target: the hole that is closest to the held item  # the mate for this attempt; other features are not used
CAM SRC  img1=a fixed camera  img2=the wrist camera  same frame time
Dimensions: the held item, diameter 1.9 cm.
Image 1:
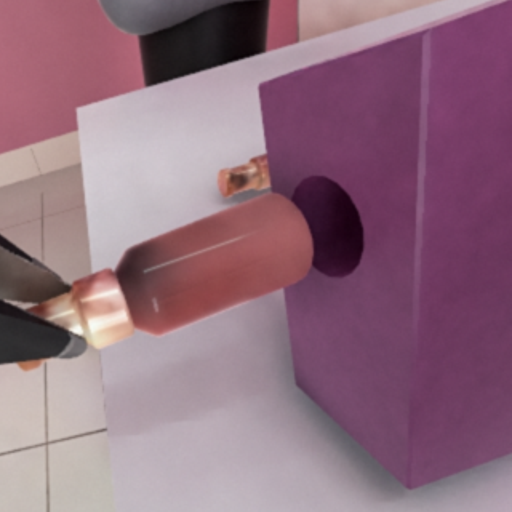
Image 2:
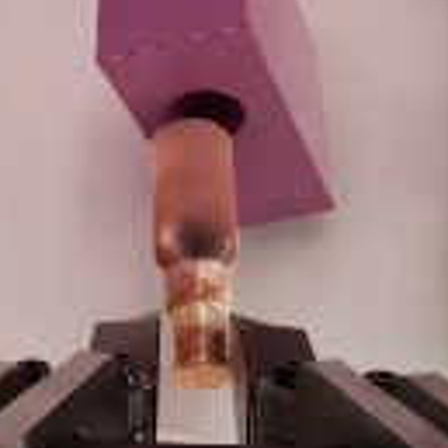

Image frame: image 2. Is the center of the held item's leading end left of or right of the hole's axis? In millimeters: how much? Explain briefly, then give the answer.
Leading end at [190, 138], hole at [204, 117]
Gap along the axis ≈ 5.0 mm
Pushed straight in, it lands at [190, 121]
Its miss has a component of 14.2 px left
Scale that way ≈ 4.19 px/mm
Offset = 14.2 / 4.19 = 3.4 mm
Answer: left, 3.4 mm

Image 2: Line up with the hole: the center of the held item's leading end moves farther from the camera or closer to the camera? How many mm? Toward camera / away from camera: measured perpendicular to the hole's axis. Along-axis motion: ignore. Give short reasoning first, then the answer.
Image 2: leading end at [190, 138], hole at [204, 117]
Image 1: leading end at [286, 235], hole at [322, 228]
Let g be the gap along the axis, d the offset away from image 2's camera, and s the offset to the right in image 2
s ≈ -3.4 mm
In image 2 it looks 5.0 mm out along the axis: 0.8 g + 0.6 d + 0.01 s = 5.0
In image 1 it looks -1.1 mm across the axis (down is positive): 0.73 d + 0.68 s = -1.1
Solving: g = 5.0 mm, d = 1.7 mm
Answer: closer, 1.7 mm

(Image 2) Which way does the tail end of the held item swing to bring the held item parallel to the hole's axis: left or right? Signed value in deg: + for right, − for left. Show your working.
Leading end at [190, 138]
50 mm back along its center line: [199, 337]
If it were straight, that would be at [194, 335]
The difference has a component of 5.0 px right
At about 4.85 px/mm, that's 5.0 / 4.85 = 1.0 mm
Its tail end leans asin(1.0 / 50) = 1° that way, so its leading end points left
Answer: -1
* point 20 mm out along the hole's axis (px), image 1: [224, 263]
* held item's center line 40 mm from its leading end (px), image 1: [101, 307]
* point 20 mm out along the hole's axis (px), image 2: [206, 187]
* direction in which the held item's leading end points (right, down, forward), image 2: [-0.03, -0.77, 0.64]
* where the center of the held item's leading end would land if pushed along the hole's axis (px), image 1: [309, 226]

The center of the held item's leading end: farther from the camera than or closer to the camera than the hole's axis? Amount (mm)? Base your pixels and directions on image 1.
farther, 3.6 mm

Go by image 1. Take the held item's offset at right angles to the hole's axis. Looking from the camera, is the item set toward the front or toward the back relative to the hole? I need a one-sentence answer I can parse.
It is set toward the back.
